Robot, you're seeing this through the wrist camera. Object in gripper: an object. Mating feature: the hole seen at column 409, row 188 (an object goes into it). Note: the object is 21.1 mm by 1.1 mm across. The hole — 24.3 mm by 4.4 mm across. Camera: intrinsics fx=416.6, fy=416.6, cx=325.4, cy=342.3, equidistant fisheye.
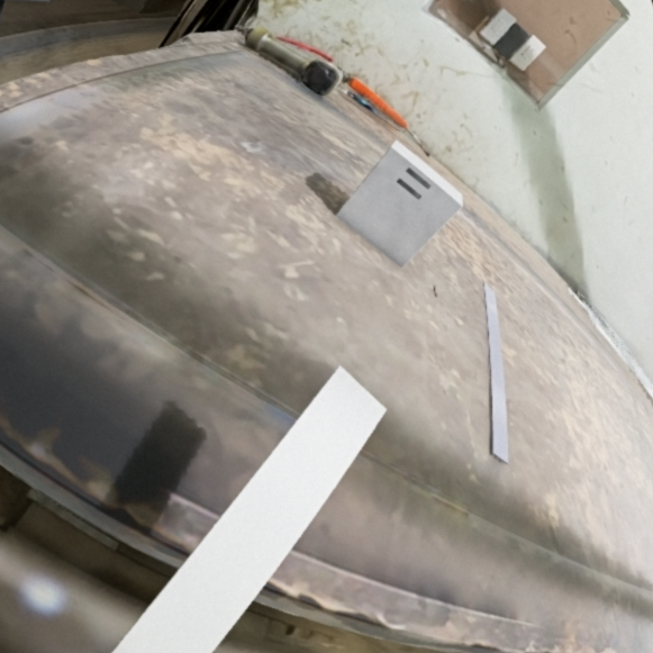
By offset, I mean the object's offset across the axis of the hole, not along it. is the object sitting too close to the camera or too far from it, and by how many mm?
too close to the camera, 11.5 mm
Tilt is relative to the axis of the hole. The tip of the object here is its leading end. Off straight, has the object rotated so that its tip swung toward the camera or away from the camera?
Toward the camera
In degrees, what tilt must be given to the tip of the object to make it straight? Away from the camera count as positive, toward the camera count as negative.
+14.6°
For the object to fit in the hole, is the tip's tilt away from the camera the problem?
No
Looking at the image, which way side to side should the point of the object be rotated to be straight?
Left
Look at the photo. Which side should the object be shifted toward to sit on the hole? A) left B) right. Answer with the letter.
A
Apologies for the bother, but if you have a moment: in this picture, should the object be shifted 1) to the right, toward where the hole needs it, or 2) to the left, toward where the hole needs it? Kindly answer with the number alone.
2
